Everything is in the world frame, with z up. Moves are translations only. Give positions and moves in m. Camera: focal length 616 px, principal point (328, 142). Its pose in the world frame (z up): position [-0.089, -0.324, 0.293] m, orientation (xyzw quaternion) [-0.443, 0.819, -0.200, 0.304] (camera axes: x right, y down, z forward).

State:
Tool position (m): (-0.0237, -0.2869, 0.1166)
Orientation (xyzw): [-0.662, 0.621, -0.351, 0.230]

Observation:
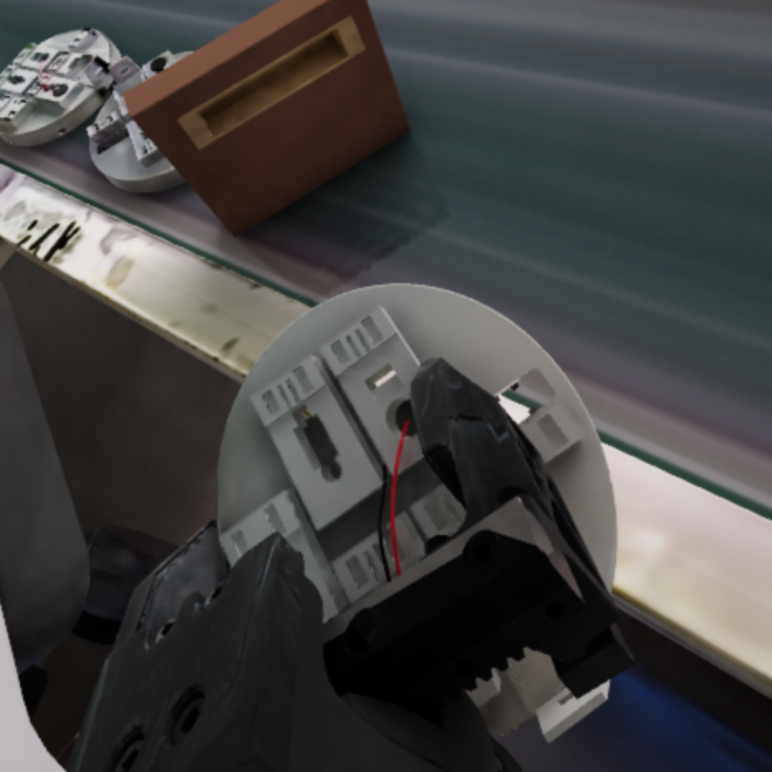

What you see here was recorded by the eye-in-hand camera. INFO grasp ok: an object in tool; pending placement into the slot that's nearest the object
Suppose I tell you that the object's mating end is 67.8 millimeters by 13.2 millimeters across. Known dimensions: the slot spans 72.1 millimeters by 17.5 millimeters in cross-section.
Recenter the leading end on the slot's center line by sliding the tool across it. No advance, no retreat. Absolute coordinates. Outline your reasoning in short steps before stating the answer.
Now at (-0.0237, -0.2869, 0.1166)
Move by (0.0000, -0.0329, -0.0046)
x: -0.0237 + 0.0000 = -0.0237
y: -0.2869 - 0.0329 = -0.3198
z: 0.1166 - 0.0046 = 0.1120
Final answer: (-0.0237, -0.3198, 0.1120)
